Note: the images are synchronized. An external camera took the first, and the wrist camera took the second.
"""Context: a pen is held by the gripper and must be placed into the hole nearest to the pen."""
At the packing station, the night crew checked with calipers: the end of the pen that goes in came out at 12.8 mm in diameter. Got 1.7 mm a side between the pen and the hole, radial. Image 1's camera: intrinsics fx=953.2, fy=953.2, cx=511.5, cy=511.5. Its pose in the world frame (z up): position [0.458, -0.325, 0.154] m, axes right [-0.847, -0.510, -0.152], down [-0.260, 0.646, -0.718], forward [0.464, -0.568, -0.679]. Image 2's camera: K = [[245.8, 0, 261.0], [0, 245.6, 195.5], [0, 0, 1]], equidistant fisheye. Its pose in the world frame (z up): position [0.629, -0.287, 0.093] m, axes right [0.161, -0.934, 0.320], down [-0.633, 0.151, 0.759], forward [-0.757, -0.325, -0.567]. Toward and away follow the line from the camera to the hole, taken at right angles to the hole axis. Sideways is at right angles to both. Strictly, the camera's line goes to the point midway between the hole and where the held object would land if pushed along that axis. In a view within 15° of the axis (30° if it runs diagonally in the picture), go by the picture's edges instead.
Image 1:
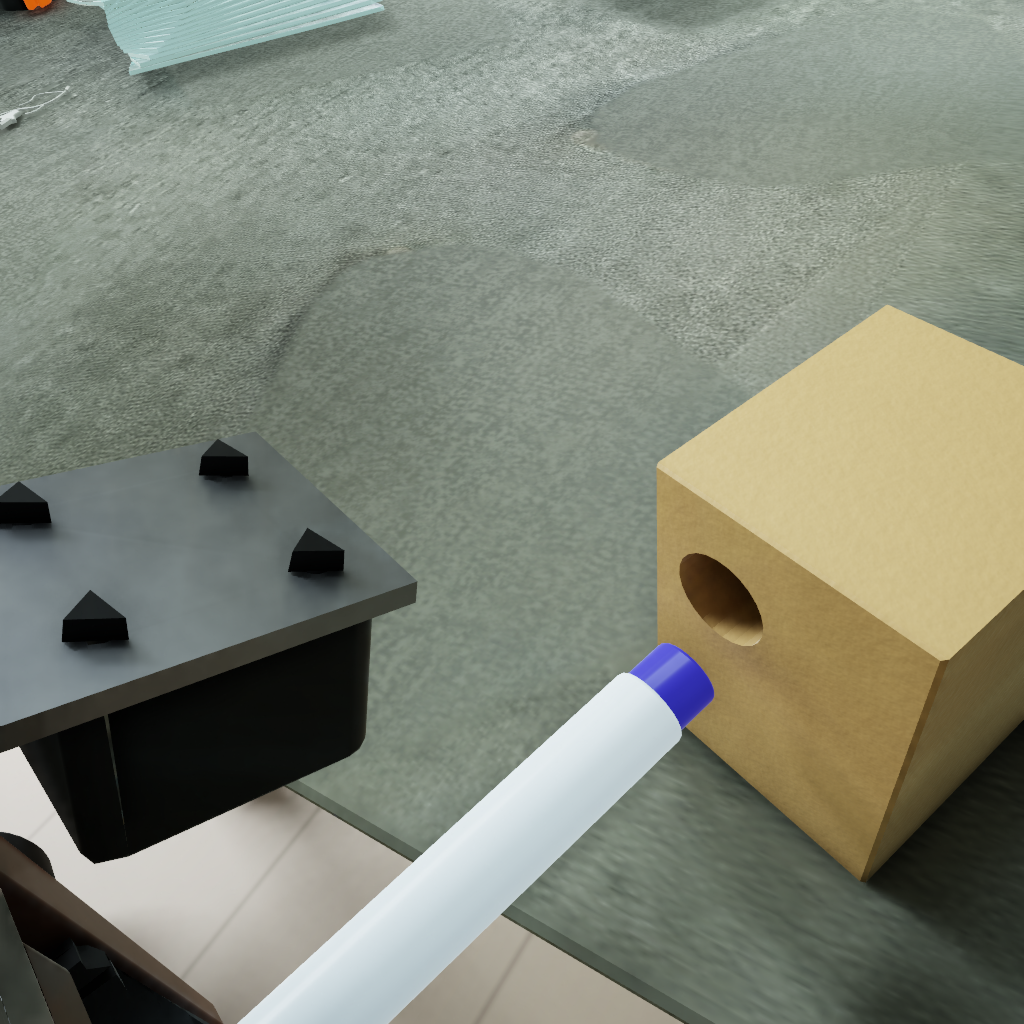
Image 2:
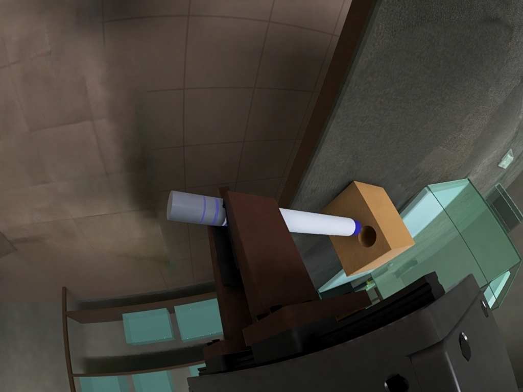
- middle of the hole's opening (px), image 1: (719, 600)
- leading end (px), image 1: (687, 670)
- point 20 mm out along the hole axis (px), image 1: (620, 678)
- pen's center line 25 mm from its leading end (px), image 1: (566, 783)
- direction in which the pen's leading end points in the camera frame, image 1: [0.74, -0.60, 0.30]
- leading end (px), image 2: (355, 227)
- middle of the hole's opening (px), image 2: (367, 236)
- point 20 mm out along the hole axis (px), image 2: (352, 237)
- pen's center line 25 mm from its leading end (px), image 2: (332, 225)
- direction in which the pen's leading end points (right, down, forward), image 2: [0.86, 0.15, 0.50]
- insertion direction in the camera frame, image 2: [0.82, 0.08, 0.57]
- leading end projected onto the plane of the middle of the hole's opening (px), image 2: (360, 227)
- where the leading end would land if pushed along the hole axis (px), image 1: (724, 640)
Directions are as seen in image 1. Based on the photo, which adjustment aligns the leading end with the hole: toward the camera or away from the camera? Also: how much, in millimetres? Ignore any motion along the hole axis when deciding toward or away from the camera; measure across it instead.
7.3 mm toward
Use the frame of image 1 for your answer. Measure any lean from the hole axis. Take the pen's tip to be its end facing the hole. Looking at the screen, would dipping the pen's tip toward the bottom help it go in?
Yes
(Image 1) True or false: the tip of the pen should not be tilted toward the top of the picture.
True
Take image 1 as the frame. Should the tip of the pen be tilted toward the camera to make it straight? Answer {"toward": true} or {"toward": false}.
{"toward": false}
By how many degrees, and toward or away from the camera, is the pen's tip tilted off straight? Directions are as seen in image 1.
5 degrees, toward the camera.
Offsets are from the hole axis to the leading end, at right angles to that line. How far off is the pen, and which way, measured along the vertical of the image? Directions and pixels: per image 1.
5.0 mm toward the bottom
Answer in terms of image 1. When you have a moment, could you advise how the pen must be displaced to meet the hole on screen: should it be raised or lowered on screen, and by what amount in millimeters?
Raised, 5.0 mm
